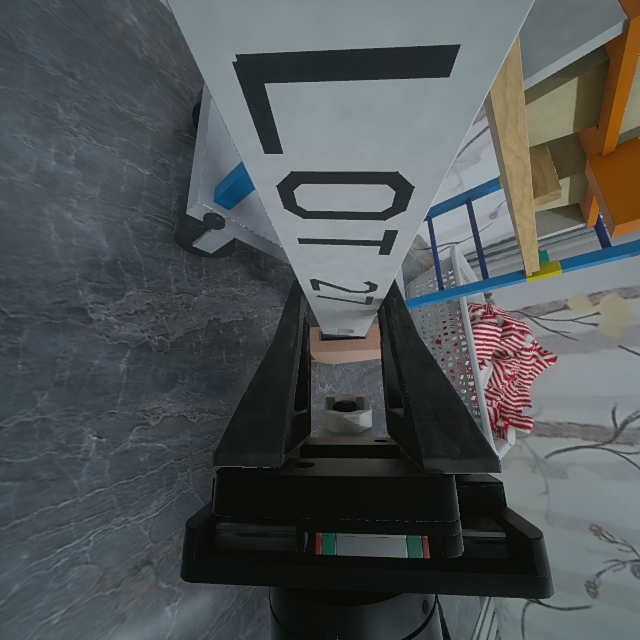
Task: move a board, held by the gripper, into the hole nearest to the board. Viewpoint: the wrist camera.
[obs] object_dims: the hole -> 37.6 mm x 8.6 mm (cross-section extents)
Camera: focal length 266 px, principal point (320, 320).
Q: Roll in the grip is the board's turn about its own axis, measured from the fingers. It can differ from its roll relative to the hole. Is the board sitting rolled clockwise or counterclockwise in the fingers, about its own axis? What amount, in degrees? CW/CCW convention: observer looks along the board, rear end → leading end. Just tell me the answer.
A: clockwise, 6°
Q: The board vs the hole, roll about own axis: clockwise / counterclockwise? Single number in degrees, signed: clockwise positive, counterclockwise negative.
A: 7
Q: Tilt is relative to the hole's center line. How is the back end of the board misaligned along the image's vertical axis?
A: Tilted down
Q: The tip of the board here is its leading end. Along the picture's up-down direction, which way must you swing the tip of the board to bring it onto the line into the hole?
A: Downward
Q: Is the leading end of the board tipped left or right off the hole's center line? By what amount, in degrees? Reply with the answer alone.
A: left, 1°
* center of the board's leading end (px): (344, 332)
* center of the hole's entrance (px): (342, 334)
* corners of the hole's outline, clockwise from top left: (320, 331), (364, 328), (365, 338), (320, 341)
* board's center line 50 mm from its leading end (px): (344, 319)
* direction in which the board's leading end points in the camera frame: [0.09, 0.21, 0.97]
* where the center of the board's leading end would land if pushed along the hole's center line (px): (344, 335)
